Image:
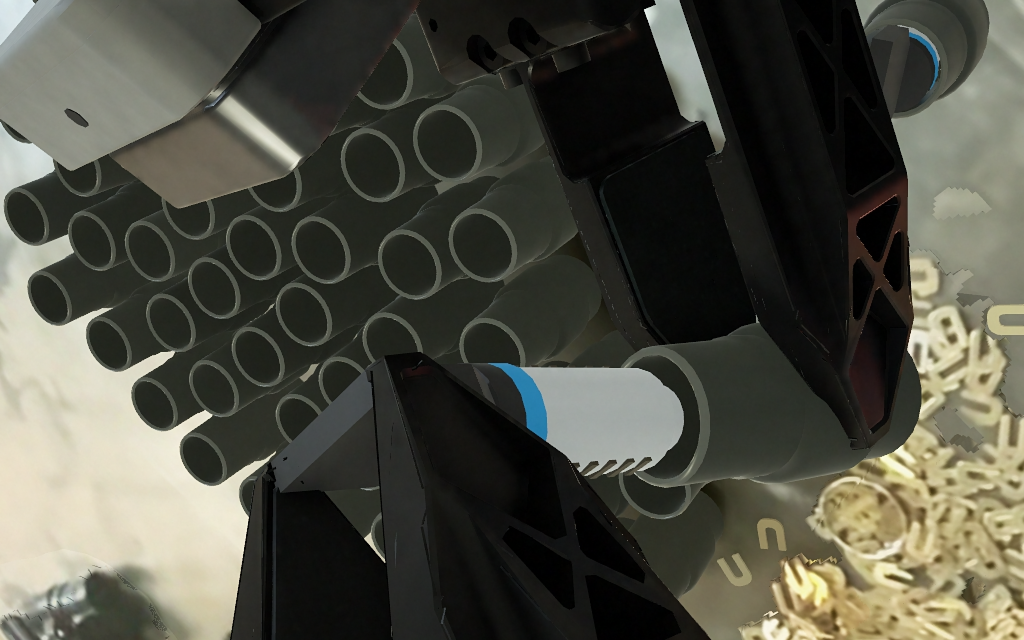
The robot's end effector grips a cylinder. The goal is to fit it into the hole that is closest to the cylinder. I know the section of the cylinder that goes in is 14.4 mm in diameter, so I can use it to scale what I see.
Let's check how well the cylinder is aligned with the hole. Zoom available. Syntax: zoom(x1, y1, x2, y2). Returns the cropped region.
zoom(380, 190, 800, 610)
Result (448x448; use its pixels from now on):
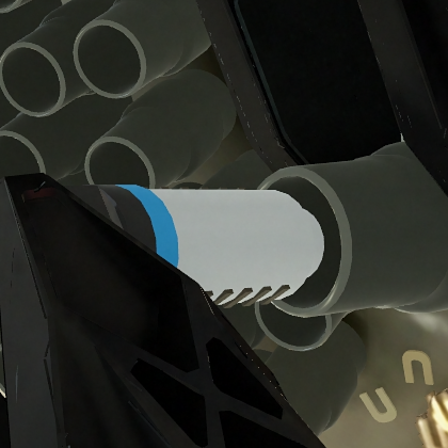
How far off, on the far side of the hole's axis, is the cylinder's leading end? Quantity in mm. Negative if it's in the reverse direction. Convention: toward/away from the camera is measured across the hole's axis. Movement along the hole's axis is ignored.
-2.6
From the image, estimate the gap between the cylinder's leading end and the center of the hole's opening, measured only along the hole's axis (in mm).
2.0 mm
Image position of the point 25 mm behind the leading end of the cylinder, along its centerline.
(164, 249)
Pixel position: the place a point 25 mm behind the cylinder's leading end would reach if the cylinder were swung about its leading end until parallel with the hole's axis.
(145, 263)
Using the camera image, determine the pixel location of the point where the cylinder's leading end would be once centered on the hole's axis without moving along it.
(281, 243)
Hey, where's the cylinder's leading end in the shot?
(294, 243)
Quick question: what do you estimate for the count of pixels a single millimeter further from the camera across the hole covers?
4.9
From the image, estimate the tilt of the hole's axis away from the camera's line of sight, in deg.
48 degrees
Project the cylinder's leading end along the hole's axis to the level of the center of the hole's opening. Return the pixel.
(305, 242)
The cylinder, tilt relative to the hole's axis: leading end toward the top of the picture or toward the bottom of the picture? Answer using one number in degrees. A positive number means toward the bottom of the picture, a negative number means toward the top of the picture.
3
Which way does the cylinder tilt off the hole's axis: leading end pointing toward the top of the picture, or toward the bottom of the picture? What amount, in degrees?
Down, 3 degrees
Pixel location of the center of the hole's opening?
(292, 242)
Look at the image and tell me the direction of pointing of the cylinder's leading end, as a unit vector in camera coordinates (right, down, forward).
[0.72, 0.03, 0.69]
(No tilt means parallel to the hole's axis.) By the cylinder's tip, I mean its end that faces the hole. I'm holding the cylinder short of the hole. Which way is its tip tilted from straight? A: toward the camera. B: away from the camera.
B
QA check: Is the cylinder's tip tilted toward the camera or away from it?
The tip is tilted 9° away from the camera.
